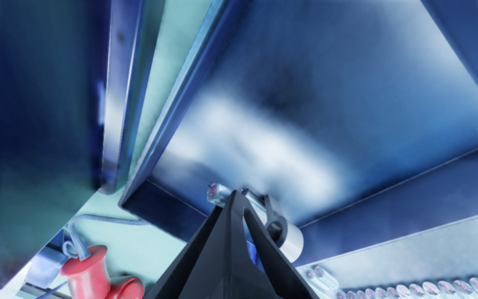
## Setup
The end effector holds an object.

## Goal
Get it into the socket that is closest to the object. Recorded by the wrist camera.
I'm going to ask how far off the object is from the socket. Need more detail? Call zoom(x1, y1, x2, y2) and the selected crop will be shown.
zoom(180, 140, 300, 260)
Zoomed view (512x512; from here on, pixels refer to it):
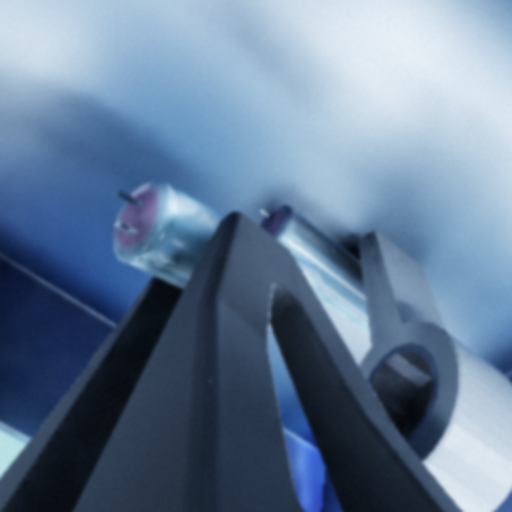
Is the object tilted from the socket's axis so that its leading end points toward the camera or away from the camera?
away
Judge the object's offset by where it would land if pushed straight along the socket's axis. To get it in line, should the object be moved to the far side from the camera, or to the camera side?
To the camera side, 6.9 mm.
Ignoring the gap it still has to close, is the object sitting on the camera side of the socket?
No
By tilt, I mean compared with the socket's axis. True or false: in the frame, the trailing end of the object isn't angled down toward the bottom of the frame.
False
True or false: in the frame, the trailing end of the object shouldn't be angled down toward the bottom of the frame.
True
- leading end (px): x=298, y=300
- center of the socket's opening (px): x=398, y=394
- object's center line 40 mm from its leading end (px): x=139, y=219
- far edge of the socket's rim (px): x=374, y=376
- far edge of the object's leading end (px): x=276, y=287
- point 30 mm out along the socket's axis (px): x=278, y=310
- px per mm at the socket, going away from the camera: 3.8
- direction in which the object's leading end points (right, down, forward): [0.66, 0.53, 0.53]
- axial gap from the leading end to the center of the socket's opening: 23.7 mm
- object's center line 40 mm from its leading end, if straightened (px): x=130, y=181
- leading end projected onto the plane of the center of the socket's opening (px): x=386, y=363
